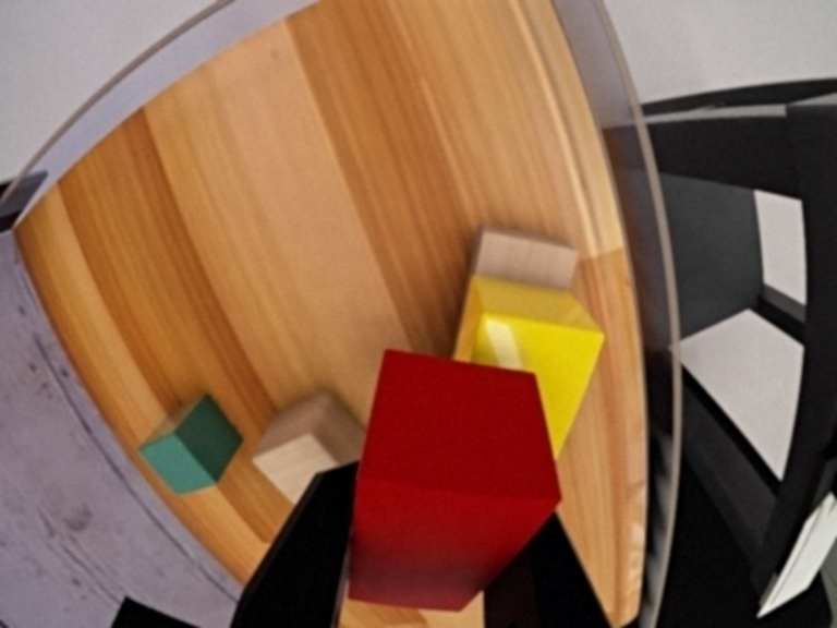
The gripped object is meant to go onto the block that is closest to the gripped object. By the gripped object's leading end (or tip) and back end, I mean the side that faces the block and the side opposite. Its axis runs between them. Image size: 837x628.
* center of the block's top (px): x=512, y=435
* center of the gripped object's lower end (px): x=432, y=457
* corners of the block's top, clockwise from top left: x=480, y=312, x=608, y=333, x=530, y=518, x=431, y=509
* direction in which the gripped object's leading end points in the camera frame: [0.07, -0.54, 0.84]
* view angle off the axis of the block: 40°
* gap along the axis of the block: 7.9 mm
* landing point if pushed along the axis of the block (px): x=433, y=436
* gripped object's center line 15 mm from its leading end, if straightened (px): x=430, y=504

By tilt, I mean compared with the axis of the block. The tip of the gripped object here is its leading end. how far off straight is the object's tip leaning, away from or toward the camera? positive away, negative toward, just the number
-11°

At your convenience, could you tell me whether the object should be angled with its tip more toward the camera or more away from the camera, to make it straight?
Away

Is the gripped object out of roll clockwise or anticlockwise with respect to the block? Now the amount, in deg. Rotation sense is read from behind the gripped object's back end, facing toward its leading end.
1° clockwise

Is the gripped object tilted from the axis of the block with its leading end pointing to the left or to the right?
right

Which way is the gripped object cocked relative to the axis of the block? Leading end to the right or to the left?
right
